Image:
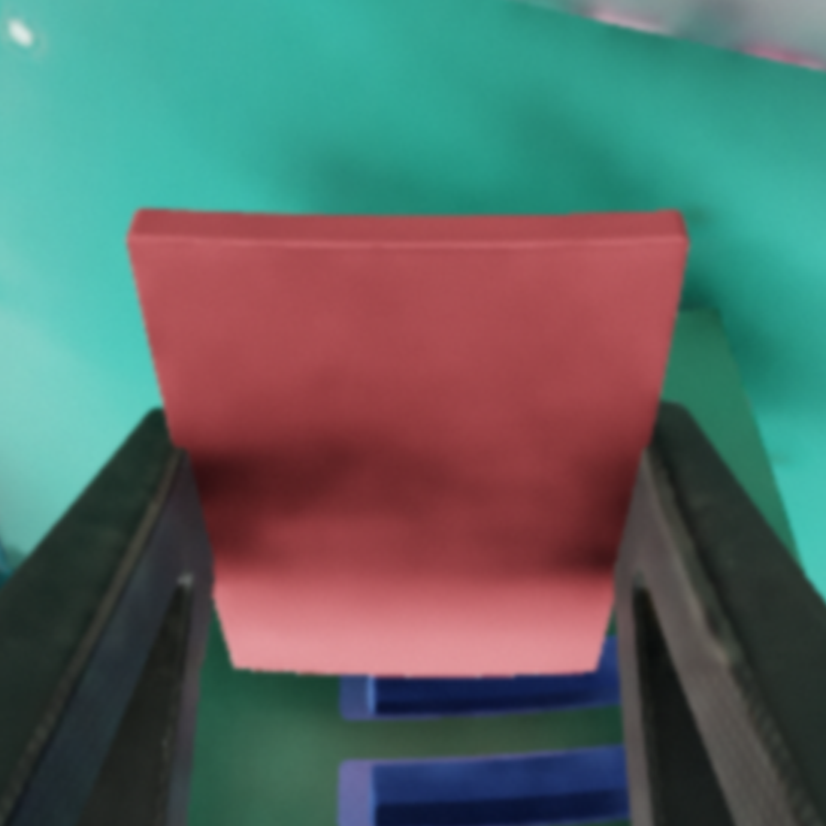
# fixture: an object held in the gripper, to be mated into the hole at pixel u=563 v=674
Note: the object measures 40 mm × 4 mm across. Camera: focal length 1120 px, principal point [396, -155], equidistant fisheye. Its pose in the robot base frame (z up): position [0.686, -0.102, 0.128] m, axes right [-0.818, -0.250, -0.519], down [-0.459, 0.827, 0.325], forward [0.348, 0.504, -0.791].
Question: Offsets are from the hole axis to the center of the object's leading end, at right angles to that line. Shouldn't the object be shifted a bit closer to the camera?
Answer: No
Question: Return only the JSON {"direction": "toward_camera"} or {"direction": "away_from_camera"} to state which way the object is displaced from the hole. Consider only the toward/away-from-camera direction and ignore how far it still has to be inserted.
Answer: {"direction": "toward_camera"}
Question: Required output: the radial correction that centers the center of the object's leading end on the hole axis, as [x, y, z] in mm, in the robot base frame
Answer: [-13.7, -4.6, -8.8]
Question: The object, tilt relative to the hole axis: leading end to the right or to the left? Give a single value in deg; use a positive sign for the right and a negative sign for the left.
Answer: 0
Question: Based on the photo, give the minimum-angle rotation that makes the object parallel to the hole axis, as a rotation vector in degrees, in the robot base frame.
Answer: [0, 0, 0]
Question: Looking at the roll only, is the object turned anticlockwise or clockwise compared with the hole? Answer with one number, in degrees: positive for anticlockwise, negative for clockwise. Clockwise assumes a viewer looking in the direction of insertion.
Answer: -3
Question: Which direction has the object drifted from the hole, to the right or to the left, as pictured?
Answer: It has drifted to the left.
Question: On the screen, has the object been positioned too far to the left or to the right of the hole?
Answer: It has been positioned too far to the left.
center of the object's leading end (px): [414, 663]
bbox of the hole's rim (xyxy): [368, 622, 758, 715]
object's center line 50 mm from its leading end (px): [408, 392]
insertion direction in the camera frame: [0.02, 0.93, 0.37]
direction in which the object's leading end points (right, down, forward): [0.02, 0.93, 0.37]
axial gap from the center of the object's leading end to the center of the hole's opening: 5.2 mm
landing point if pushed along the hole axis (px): [415, 681]
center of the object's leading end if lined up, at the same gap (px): [567, 655]
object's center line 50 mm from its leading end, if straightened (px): [406, 390]
